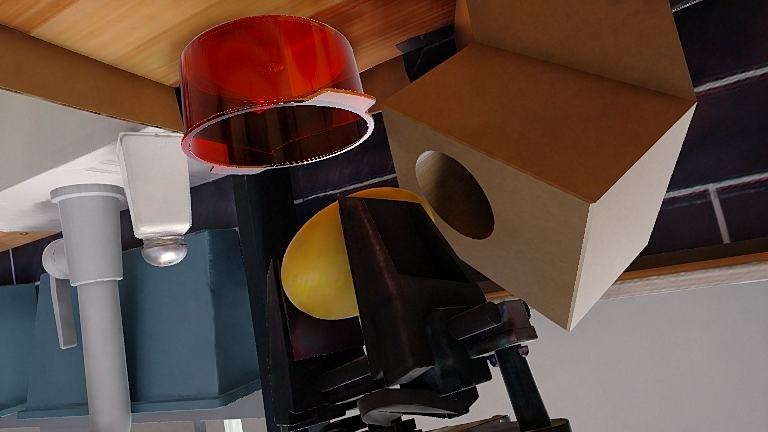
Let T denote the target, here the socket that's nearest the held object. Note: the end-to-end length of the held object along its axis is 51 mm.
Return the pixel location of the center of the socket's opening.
(453, 196)

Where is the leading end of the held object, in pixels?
(426, 208)

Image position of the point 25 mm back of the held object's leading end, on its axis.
(362, 249)

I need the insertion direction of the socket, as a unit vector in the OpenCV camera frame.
[0.74, -0.58, 0.35]

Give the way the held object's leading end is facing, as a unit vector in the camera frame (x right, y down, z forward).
[0.81, -0.51, 0.29]

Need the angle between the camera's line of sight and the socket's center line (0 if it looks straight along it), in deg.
61

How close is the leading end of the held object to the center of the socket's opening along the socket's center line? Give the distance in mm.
10 mm

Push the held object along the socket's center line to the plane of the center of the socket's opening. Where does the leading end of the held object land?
(447, 190)

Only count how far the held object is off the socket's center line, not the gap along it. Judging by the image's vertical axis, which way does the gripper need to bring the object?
Down

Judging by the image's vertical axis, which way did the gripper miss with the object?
Up

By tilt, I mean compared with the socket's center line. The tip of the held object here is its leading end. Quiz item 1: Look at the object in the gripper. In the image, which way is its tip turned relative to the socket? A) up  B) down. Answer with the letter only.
B

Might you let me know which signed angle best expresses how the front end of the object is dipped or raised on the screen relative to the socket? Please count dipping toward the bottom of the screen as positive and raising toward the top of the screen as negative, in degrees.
+6°

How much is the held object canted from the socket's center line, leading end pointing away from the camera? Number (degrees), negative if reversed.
-3

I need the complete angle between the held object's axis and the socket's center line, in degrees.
6
